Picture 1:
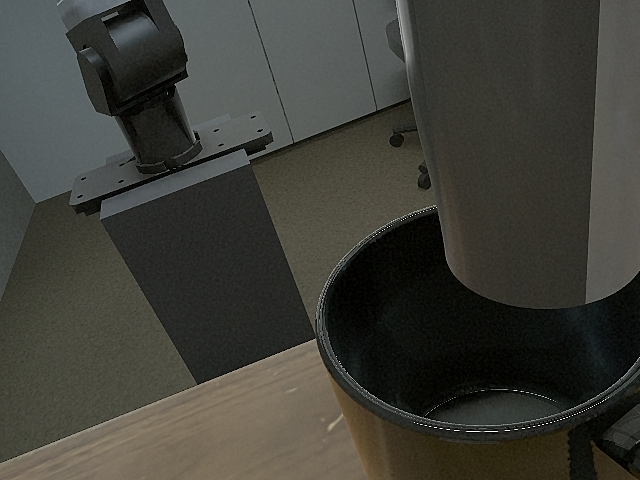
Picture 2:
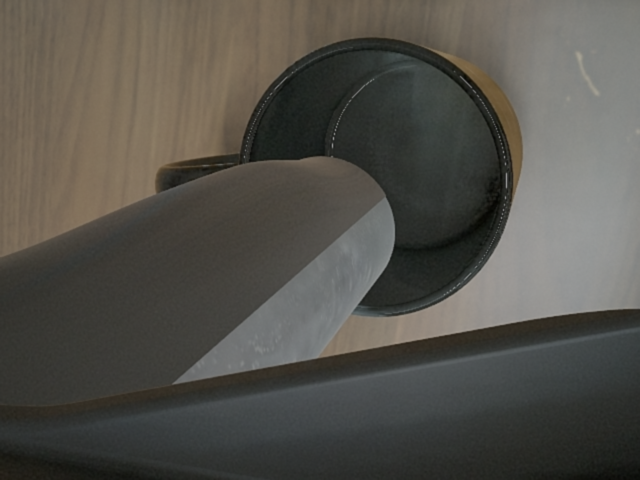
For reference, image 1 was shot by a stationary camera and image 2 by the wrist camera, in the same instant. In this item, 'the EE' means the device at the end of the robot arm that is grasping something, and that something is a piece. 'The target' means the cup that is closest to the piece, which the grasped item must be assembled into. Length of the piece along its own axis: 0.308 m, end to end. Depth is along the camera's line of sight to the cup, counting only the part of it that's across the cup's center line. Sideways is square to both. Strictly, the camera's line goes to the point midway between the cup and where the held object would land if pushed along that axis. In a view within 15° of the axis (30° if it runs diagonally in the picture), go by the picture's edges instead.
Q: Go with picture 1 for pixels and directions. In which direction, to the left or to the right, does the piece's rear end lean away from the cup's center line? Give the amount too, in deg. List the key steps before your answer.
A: Leading end at [539, 248]
50 mm back along its center line: [536, 50]
If it were straight, that would be at [530, 53]
The difference has a component of 6.9 px to the right
At about 5.43 px/mm, that's 6.9 / 5.43 = 1.3 mm
Its rear end leans asin(1.3 / 50) = 1° that way, so its leading end points to the left
=> right, 1 degree
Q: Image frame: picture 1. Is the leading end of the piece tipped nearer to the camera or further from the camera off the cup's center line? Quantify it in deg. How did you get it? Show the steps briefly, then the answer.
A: Leading end at [539, 248]
50 mm back along its center line: [536, 50]
If it were straight, that would be at [530, 53]
The difference has a component of 1.8 px further from the camera
At about 1.87 px/mm, that's 1.8 / 1.87 = 1.0 mm
Its rear end leans asin(1.0 / 50) = 1° that way, so its leading end points nearer to the camera
=> nearer, 1 degree
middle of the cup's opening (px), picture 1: [475, 289]
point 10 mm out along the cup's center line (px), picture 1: [472, 261]
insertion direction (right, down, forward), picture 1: [0.26, 0.78, 0.56]
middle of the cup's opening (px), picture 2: [366, 183]
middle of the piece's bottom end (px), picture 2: [324, 228]
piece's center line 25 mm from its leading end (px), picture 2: [299, 247]
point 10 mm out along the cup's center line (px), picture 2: [359, 187]
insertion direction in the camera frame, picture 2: [0.29, -0.20, 0.94]
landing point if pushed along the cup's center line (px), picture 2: [335, 220]
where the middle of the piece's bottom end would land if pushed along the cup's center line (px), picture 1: [541, 287]
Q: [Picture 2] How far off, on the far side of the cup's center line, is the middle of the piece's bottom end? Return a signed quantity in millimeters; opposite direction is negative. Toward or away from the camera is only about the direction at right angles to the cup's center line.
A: 15.7
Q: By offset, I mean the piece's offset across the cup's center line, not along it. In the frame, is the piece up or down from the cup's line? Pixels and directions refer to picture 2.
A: It's down from the line in the frame.
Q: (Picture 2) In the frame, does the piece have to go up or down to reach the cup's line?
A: It has to go up in the frame.
